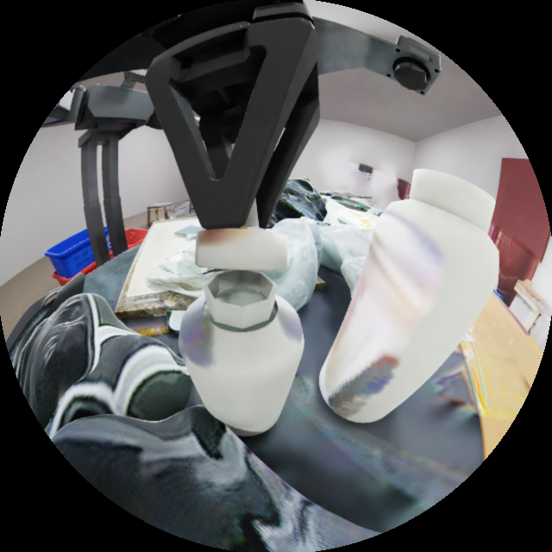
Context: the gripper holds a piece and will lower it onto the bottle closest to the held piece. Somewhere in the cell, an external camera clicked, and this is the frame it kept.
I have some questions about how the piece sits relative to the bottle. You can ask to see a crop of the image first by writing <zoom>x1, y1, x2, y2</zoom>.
<zoom>180, 200, 310, 330</zoom>
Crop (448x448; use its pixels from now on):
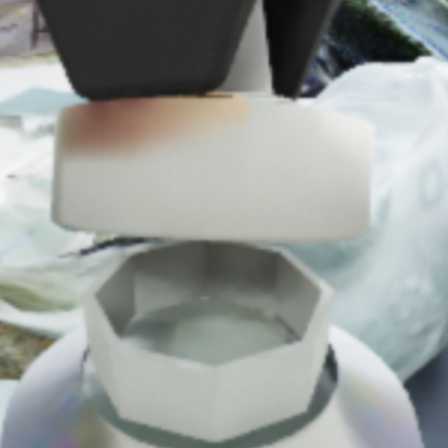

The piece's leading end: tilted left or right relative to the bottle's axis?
Left

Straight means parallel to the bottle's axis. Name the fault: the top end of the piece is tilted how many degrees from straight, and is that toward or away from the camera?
25 degrees away from the camera

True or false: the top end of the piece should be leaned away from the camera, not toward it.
False
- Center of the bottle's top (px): (208, 292)
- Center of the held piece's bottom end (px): (209, 231)
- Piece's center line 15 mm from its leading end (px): (216, 103)
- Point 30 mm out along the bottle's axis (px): (213, 51)
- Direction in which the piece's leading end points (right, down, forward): [-0.05, 0.99, 0.09]
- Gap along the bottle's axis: 0.0087 m
